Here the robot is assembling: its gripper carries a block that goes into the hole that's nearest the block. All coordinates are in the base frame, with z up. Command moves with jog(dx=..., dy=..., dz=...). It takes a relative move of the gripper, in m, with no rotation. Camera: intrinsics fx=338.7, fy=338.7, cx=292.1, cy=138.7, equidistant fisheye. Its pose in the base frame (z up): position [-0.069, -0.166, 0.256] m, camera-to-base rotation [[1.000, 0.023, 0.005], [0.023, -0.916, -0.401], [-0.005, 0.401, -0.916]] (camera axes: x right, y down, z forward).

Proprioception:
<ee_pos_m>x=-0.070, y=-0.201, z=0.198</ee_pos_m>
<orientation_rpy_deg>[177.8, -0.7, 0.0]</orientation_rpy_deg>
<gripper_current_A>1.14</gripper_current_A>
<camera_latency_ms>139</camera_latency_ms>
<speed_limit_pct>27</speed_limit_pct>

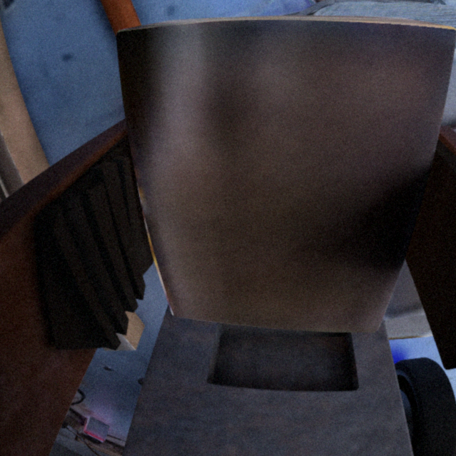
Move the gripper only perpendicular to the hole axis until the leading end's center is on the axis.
jog(dx=0.001, dy=0.000, dz=-0.009)
